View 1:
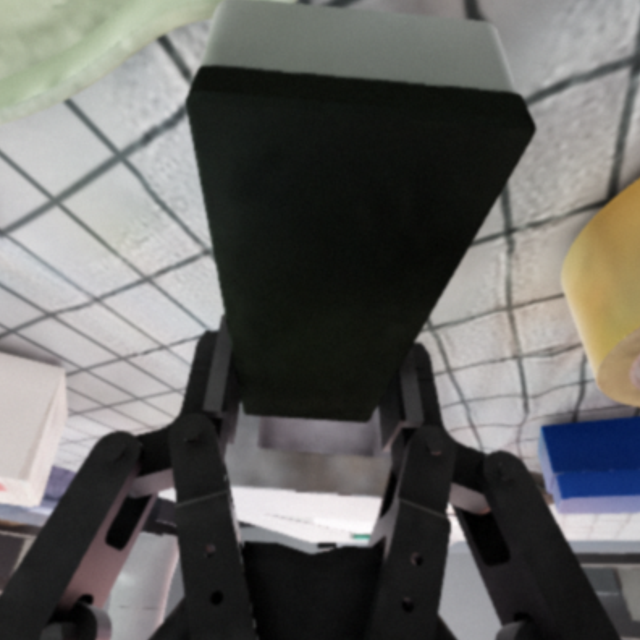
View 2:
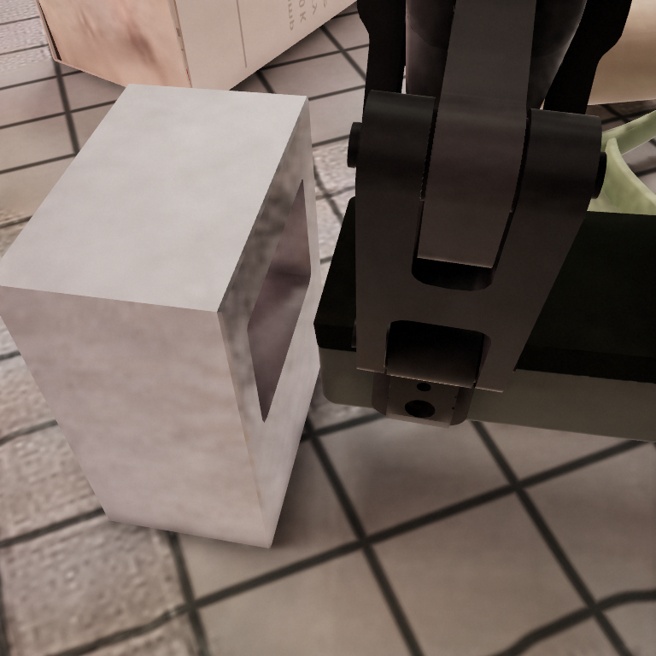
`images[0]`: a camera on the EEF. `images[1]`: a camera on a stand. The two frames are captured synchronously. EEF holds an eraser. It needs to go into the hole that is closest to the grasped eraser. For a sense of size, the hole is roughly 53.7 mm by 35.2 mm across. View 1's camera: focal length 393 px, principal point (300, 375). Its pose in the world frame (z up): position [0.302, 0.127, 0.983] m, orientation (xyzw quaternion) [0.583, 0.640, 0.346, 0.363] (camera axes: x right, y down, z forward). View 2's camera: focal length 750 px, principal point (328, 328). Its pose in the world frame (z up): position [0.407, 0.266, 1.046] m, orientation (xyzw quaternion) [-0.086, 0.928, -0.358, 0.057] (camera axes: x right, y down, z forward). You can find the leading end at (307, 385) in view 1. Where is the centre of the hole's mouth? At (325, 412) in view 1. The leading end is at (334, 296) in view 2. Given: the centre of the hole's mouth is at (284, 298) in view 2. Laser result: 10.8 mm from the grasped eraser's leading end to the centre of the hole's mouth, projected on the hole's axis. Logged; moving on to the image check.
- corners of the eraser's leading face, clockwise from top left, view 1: (252, 349), (364, 357), (367, 424), (244, 416)
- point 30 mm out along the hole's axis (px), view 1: (335, 376)
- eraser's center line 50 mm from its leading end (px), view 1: (320, 307)
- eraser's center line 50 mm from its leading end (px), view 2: (533, 314)
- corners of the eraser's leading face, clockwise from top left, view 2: (347, 194), (353, 274), (320, 402), (309, 324)
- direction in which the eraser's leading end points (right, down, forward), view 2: [-0.98, -0.10, 0.19]
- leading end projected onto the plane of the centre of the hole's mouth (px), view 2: (293, 291)
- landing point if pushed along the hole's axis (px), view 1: (305, 397)
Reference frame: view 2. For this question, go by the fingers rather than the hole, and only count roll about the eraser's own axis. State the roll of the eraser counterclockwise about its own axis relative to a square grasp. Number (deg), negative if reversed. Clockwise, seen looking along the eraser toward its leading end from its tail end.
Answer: -0.4
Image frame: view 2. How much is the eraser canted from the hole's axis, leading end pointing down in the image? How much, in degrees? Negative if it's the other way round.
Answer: 1.2
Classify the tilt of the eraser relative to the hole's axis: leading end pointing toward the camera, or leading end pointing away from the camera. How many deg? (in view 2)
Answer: away, 1.4 degrees
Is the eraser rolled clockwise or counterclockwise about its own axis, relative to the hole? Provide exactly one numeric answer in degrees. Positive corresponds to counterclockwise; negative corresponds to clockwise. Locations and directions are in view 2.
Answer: 1.0
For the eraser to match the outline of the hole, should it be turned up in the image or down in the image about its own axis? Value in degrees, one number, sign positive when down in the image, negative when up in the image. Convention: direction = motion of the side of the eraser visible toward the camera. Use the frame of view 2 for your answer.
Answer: -1.0
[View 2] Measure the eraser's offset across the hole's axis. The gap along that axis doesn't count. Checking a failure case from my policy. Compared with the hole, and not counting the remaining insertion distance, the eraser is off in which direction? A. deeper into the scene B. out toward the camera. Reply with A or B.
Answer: A
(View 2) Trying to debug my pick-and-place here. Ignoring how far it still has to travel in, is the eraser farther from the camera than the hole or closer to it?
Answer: Farther
